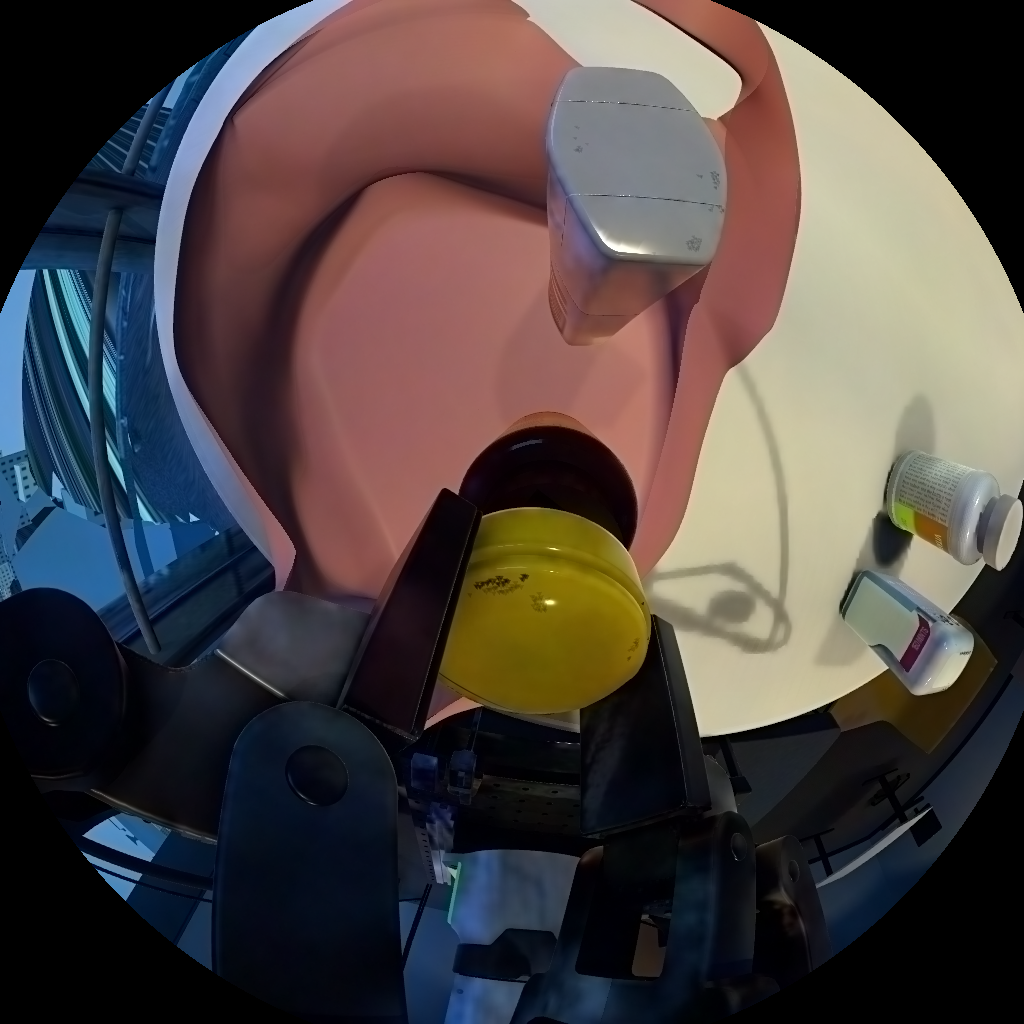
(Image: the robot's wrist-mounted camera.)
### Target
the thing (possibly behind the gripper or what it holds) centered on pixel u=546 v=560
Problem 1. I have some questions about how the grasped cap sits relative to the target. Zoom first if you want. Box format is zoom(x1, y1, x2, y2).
zoom(380, 400, 740, 760)
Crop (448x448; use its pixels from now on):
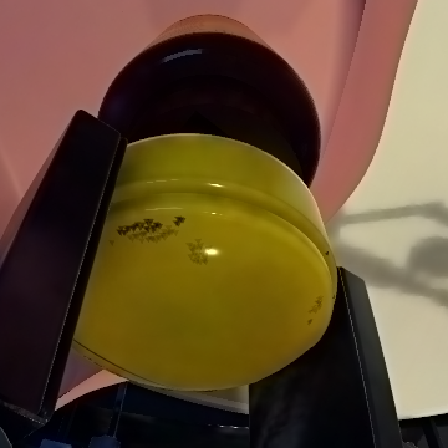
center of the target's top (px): (207, 200)
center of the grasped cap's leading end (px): (191, 247)
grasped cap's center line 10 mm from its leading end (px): (187, 296)
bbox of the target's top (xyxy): [108, 103, 305, 280]
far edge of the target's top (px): (202, 281)
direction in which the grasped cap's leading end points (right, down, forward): [0.10, -0.51, 0.86]
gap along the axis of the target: 6 mm
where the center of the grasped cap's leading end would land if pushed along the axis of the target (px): (193, 227)
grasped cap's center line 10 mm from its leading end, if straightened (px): (188, 284)
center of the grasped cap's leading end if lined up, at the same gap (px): (206, 217)

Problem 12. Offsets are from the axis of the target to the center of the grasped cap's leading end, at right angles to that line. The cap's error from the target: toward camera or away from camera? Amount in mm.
Away from camera, 5 mm.

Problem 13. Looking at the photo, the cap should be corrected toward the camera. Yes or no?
Yes

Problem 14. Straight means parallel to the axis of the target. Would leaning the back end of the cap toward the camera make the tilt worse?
No

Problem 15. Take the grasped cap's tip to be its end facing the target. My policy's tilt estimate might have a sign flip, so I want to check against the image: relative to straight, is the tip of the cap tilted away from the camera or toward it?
The tip is tilted toward the camera.
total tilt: 13°
